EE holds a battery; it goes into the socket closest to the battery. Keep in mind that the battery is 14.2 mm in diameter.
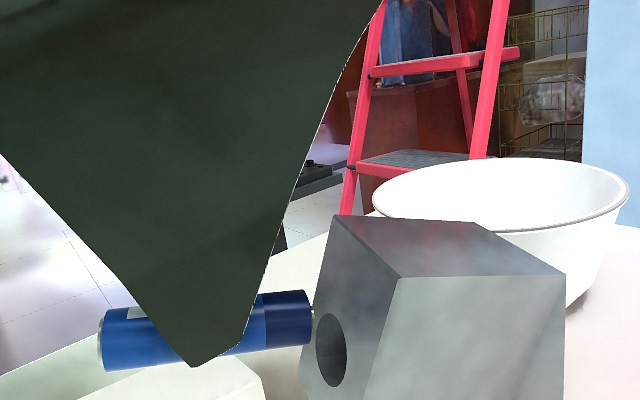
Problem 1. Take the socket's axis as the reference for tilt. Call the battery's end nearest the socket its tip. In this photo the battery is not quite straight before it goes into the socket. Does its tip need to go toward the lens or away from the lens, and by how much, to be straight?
Away from the lens, 11°
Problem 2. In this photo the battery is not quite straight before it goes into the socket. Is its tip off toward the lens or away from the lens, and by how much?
Toward the lens, 11°
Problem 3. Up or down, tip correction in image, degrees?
Down 3°
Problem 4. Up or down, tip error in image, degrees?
Up 3°
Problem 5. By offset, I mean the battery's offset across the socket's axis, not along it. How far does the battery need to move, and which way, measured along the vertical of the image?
8.6 mm toward the bottom
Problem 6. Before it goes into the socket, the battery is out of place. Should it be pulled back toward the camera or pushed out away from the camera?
Pulled back
